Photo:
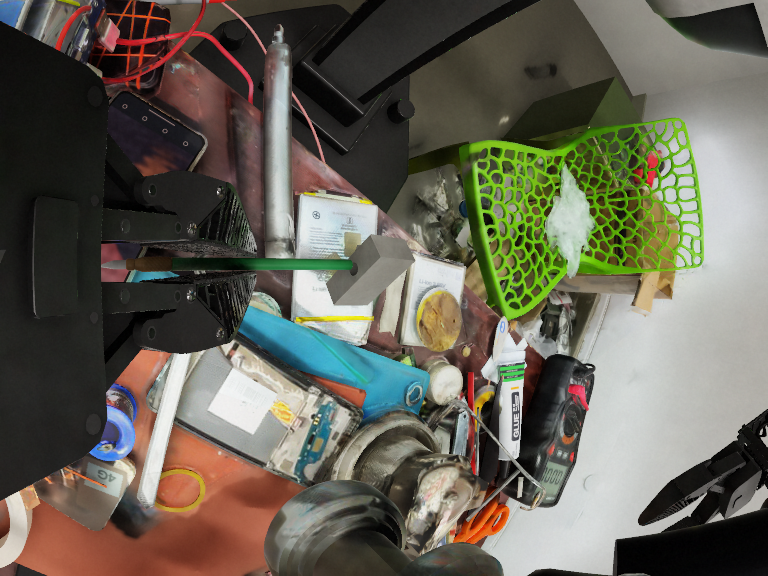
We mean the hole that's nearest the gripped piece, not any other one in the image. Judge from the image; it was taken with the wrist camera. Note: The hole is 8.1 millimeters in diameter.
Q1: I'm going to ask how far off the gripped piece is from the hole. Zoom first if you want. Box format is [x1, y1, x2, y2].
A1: [280, 200, 380, 300]
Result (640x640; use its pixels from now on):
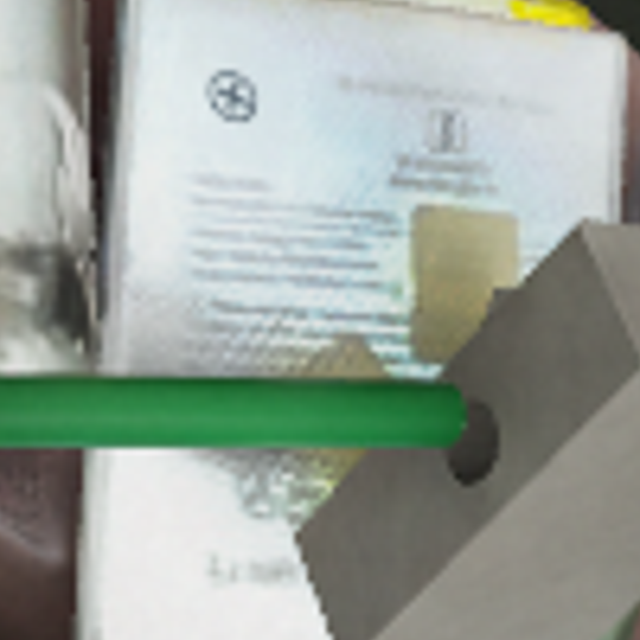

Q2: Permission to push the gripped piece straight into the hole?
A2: No. Swing the gripped piece's back end 3° toward the top of the picture, pivoting on its leading end. Move the gripped piece 2.5 mm toward the bottom of the picture and 1.7 mm nearer to the camera. Then guide it straight in.
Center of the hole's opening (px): (471, 441)
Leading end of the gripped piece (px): (448, 414)
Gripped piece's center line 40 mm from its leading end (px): (90, 411)
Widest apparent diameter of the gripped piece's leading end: 67 px
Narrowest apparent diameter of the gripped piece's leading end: 43 px
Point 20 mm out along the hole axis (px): (302, 429)
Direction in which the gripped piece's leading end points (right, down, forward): [0.71, -0.03, 0.70]
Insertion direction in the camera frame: [0.71, 0.03, 0.70]
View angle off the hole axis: 50°
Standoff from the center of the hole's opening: 1.7 mm
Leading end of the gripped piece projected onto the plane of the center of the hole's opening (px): (461, 415)
